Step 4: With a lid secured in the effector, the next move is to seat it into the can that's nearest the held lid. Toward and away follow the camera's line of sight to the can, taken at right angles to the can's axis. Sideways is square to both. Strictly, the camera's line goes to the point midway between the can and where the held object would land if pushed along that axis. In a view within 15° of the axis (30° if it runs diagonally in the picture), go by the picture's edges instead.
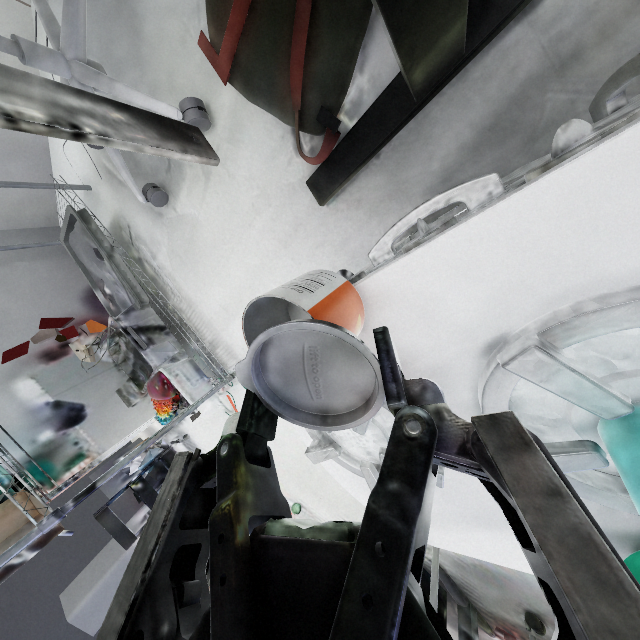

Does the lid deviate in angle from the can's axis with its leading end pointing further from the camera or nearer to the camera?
Further

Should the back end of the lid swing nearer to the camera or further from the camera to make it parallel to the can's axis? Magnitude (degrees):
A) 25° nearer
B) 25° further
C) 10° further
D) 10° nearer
C

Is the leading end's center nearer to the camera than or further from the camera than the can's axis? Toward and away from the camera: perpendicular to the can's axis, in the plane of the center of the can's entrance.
Nearer

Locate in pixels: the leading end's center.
(315, 372)

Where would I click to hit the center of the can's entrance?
(283, 346)

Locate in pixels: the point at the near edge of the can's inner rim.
(308, 314)

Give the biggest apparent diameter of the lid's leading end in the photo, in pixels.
124 px

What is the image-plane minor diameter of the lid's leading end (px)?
92 px

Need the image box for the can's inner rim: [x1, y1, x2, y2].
[243, 296, 330, 387]

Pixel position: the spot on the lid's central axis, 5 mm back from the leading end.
(313, 380)

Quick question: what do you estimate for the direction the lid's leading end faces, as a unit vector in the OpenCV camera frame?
[0.19, -0.48, 0.86]

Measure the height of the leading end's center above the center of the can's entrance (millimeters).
12 mm

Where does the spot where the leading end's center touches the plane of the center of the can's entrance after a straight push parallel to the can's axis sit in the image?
(326, 359)

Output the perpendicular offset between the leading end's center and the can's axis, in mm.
28 mm
